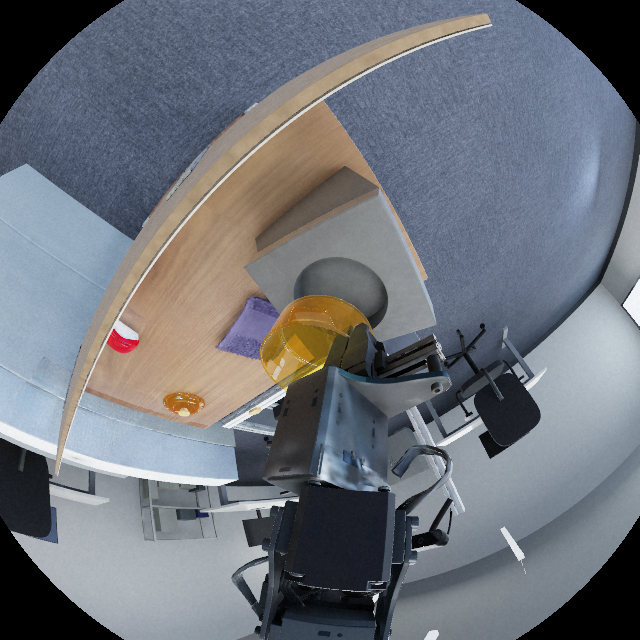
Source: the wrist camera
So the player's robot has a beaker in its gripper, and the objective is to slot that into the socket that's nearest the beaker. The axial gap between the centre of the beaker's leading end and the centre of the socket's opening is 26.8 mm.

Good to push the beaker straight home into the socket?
Not yet. Shift the beaker 4 mm right and 18 mm toward the camera. Then guide it straight in.
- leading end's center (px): (325, 335)
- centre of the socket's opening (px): (339, 301)
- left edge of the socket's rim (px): (293, 288)
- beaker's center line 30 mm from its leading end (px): (317, 360)
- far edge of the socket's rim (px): (329, 334)
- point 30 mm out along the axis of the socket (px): (333, 322)
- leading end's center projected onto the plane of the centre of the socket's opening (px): (330, 315)
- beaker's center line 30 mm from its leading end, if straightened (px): (316, 361)
